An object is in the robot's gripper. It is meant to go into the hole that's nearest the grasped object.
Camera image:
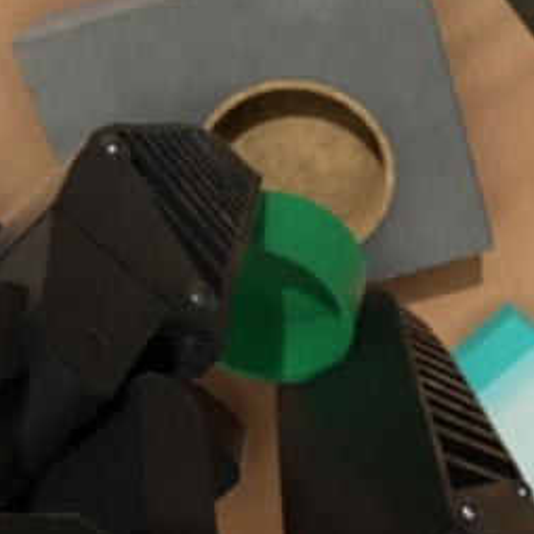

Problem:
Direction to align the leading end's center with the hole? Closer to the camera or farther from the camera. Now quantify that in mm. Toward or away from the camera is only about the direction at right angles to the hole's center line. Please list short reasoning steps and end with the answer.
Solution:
Leading end at [279, 258], hole at [291, 176]
Gap along the axis ≈ 7.5 mm
Pushed straight in, it lands at [281, 238]
Its miss has a component of 62.4 px farther from the camera
Scale that way ≈ 5.1 px/mm
Offset = 62.4 / 5.1 = 12.2 mm
=> closer, 12.2 mm
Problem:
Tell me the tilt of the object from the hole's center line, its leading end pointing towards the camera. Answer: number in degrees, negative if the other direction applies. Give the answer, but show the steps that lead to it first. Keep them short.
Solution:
Leading end at [279, 258]
10 mm back along its center line: [265, 295]
If it were straight, that would be at [275, 288]
The difference has a component of 9.4 px farther from the camera
At about 5.23 px/mm, that's 9.4 / 5.23 = 1.8 mm
Its tail end leans asin(1.8 / 10) = 10° that way, so its leading end points closer to the camera
=> 10
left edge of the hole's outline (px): [198, 164]
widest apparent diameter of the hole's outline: 188 px
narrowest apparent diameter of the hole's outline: 169 px
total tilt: 13°
